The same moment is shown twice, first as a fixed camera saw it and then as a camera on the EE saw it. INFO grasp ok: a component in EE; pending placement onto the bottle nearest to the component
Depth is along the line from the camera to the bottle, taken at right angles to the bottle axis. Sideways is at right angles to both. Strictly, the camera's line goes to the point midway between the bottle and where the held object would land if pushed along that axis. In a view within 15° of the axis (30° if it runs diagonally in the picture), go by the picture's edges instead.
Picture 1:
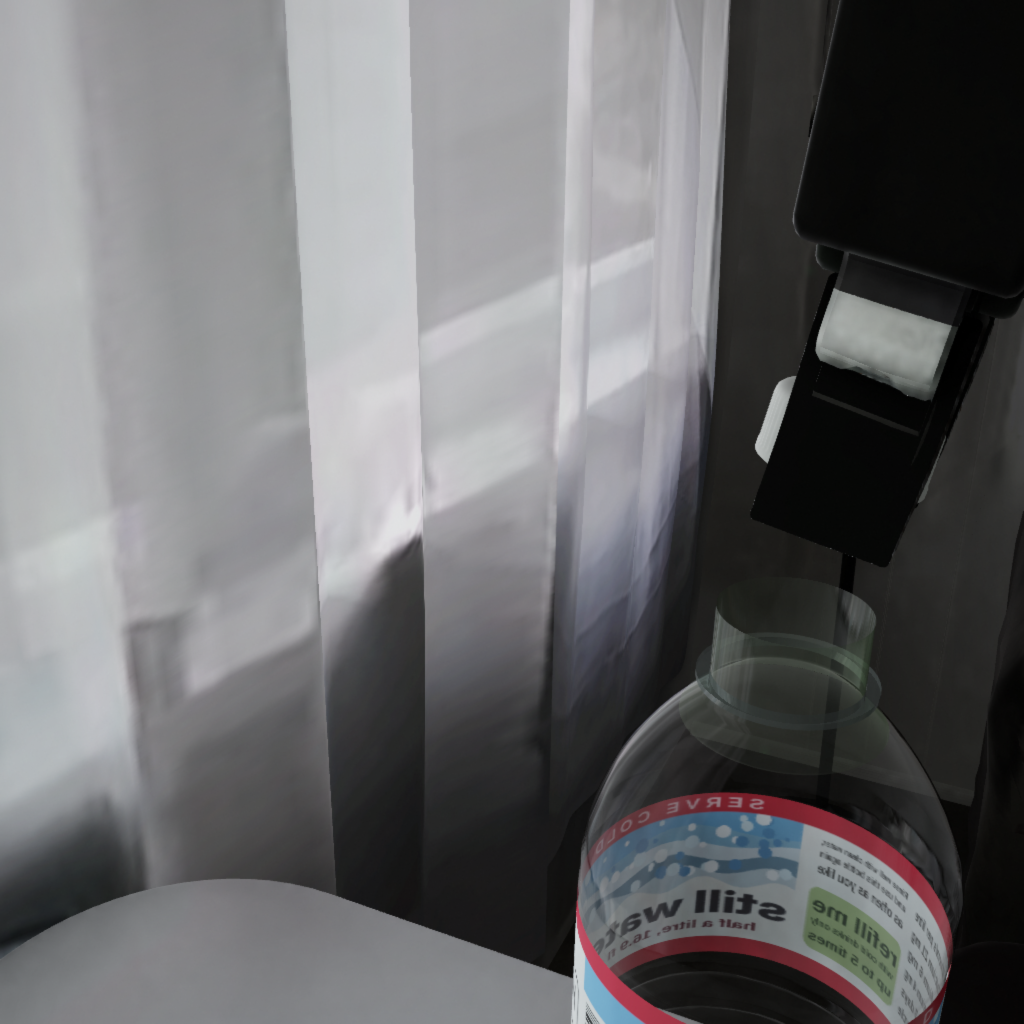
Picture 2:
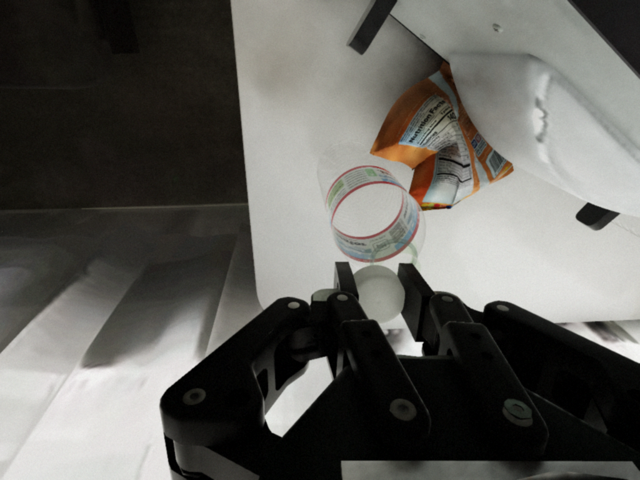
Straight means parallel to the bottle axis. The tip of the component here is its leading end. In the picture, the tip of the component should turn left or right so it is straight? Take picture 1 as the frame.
right

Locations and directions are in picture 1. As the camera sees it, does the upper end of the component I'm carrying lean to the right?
Yes

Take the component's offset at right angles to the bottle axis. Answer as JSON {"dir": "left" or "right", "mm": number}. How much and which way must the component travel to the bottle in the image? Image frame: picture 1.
{"dir": "left", "mm": 4.2}

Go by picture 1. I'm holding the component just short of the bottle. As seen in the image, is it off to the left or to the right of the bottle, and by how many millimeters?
To the right, 4.2 mm

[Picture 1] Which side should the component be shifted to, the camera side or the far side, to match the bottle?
The camera side, 18.4 mm.

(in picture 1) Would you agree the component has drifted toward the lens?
No

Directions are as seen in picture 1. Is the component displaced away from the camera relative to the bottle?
Yes
